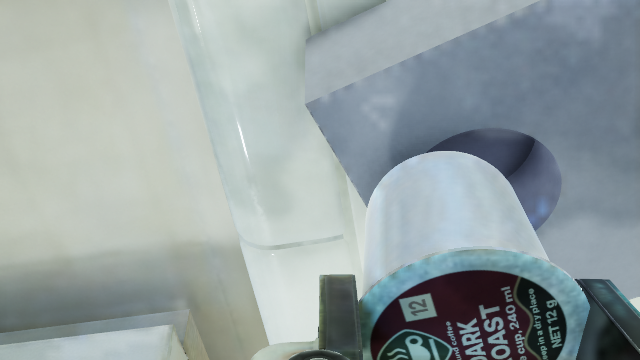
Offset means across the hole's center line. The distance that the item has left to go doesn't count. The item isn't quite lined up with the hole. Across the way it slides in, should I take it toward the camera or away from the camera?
away
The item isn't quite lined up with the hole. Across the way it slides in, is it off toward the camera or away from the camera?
toward
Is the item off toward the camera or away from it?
toward
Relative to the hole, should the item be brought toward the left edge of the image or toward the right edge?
It should be brought toward the right edge.
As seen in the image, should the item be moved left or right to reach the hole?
Right
